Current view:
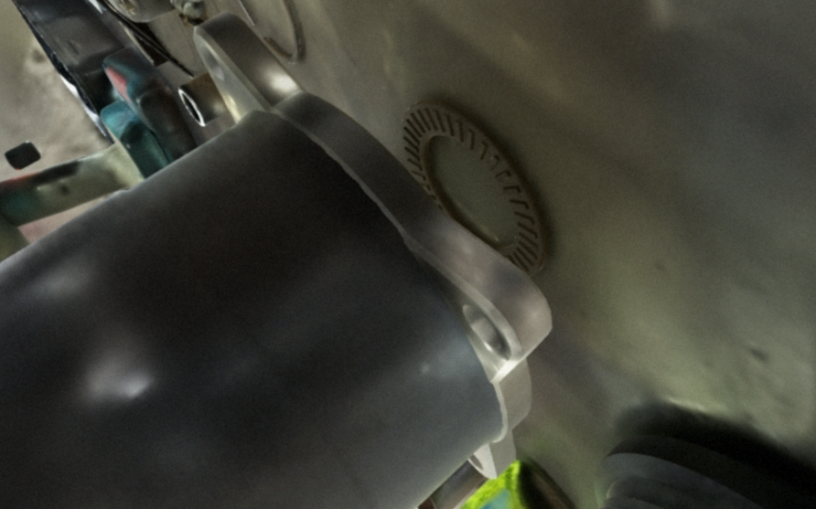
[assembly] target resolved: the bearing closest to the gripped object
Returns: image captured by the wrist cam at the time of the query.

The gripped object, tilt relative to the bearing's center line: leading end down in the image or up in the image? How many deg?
Up, 1 degree
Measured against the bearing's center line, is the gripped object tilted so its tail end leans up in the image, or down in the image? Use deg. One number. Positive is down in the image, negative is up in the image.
+1
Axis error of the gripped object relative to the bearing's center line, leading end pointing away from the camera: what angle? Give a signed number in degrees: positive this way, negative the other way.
0
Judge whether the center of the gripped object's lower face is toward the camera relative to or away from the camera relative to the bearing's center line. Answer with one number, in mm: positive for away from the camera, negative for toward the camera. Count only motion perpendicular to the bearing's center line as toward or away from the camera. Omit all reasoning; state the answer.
+3
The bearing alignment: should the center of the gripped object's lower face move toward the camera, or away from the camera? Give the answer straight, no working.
Toward
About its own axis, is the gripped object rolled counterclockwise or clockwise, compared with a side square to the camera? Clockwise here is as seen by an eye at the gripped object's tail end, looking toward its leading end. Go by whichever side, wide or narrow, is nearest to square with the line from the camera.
Counterclockwise
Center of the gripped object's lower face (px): (384, 255)
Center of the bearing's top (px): (464, 195)
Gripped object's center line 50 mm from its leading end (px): (245, 360)
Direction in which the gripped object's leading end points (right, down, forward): [0.75, -0.56, 0.35]
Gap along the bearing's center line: 32 mm
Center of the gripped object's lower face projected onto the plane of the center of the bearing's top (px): (462, 199)
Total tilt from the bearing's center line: 1 degree
